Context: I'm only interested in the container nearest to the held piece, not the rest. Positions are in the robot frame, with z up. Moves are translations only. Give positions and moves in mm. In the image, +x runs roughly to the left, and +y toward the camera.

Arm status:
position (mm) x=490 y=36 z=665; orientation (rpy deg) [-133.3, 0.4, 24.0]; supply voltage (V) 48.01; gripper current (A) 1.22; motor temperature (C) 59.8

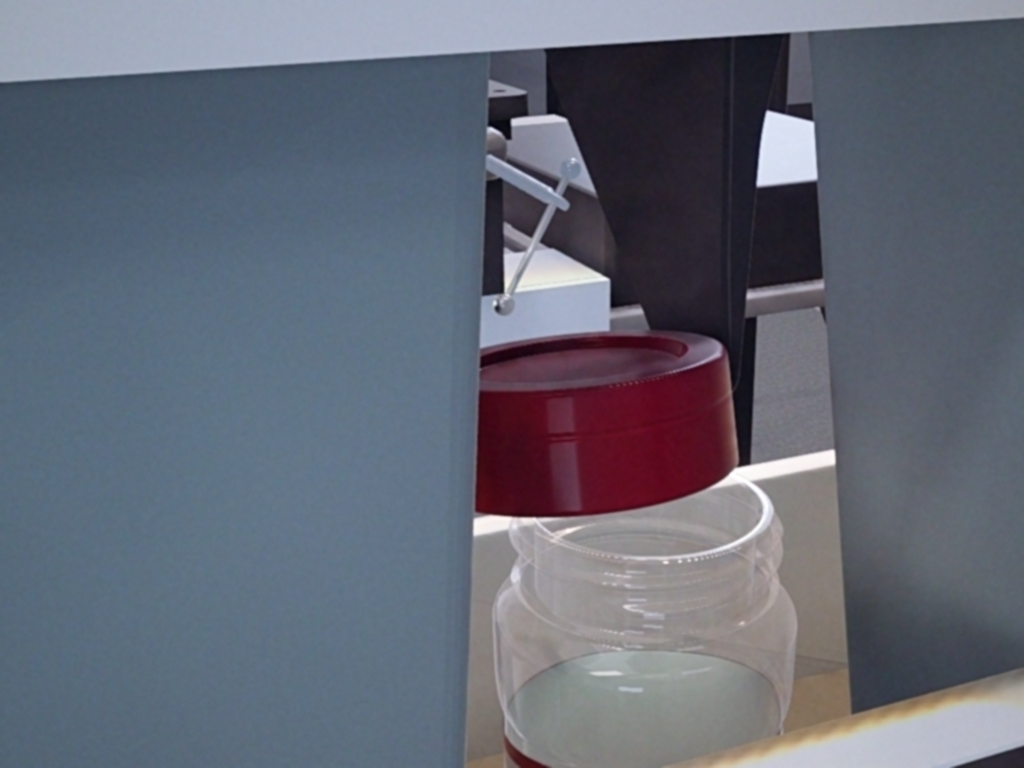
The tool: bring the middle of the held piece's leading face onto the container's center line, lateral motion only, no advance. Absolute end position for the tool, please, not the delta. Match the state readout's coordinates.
x=481 y=39 z=665

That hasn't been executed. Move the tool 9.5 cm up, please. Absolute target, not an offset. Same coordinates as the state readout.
x=490 y=36 z=760
